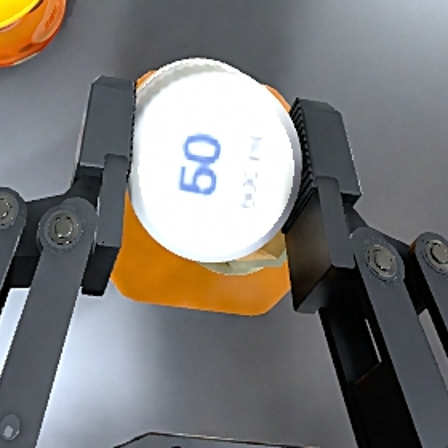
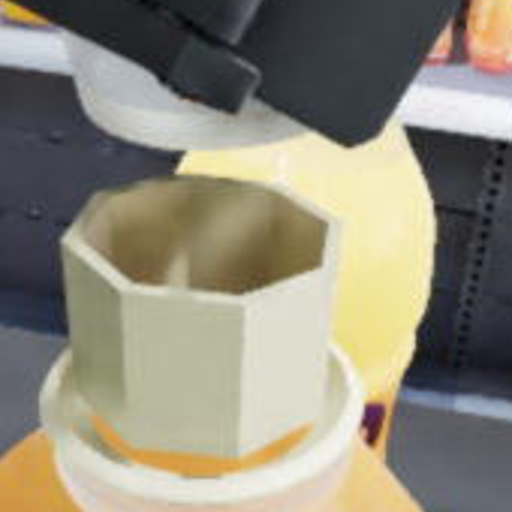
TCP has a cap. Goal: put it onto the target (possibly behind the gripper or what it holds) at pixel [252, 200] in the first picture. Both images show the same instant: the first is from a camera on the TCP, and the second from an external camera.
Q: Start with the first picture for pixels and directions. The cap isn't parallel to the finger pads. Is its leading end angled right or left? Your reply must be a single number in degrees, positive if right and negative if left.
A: 0
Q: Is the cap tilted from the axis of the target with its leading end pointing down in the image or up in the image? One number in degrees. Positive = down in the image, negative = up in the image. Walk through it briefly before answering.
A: Leading end at (197, 139)
20 mm back along its center line: (216, 166)
If it were straight, that would be at (216, 138)
The difference has a component of 27.6 px down in the image
At about 6.21 px/mm, that's 27.6 / 6.21 = 4.4 mm
Its tail end leans asin(4.4 / 20) = 13° that way, so its leading end points up in the image
=> -13
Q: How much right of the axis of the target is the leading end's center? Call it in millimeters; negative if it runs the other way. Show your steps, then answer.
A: Leading end at (197, 139), target at (252, 200)
Gap along the axis ≈ 9.4 mm
Pushed straight on, it lands at (189, 139)
Its miss has a component of 60.8 px left
Scale that way ≈ 4.52 px/mm
Offset = 60.8 / 4.52 = 13.5 mm
=> -13.5
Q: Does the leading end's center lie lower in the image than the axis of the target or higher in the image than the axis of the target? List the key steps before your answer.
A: Leading end at (197, 139), target at (252, 200)
Gap along the axis ≈ 9.4 mm
Pushed straight on, it lands at (189, 139)
Its miss has a component of 61.1 px up in the image
Scale that way ≈ 5.09 px/mm
Offset = 61.1 / 5.09 = 12.0 mm
=> Higher
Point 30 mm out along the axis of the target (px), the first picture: (297, 214)
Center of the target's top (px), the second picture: (211, 230)
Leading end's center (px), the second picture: (237, 75)
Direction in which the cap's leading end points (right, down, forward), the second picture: [0.03, 0.75, 0.66]
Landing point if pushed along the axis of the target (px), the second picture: (235, 157)
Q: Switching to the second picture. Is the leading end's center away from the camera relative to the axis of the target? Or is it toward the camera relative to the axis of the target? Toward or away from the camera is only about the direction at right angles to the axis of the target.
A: Away
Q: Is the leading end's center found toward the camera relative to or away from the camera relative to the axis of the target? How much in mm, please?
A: Away, 17.9 mm
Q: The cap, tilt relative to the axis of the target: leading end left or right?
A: Right
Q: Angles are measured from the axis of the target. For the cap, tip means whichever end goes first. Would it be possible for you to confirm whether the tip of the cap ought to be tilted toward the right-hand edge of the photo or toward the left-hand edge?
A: It ought to be tilted toward the left-hand edge.
